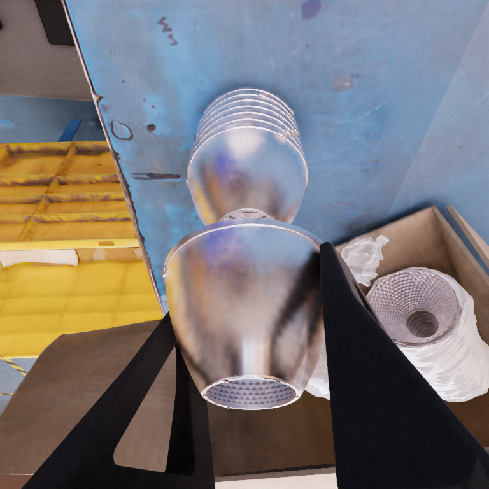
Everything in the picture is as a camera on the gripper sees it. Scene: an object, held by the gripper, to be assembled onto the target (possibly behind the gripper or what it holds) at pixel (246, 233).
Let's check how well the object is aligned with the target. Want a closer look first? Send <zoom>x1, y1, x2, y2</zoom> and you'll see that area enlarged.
<zoom>90, 120, 390, 420</zoom>
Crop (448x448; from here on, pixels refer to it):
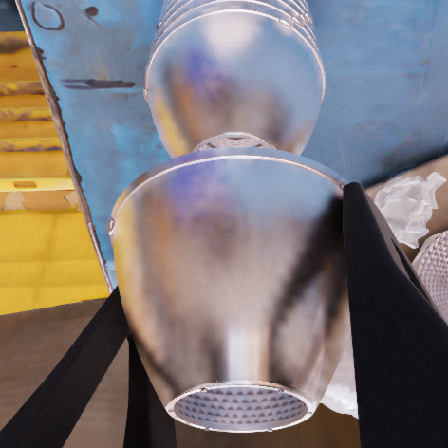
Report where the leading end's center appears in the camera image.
(239, 240)
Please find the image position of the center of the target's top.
(233, 170)
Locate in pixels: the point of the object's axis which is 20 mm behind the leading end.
(239, 305)
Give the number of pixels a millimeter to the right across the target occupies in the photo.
3.0
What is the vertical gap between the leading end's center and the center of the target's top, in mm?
31.2
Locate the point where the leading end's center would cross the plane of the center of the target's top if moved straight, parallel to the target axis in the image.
(239, 163)
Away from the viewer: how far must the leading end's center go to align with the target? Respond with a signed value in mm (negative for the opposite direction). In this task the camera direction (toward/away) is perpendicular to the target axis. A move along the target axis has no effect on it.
+2.9
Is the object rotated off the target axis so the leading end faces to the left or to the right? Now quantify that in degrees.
0°
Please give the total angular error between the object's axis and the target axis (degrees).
0
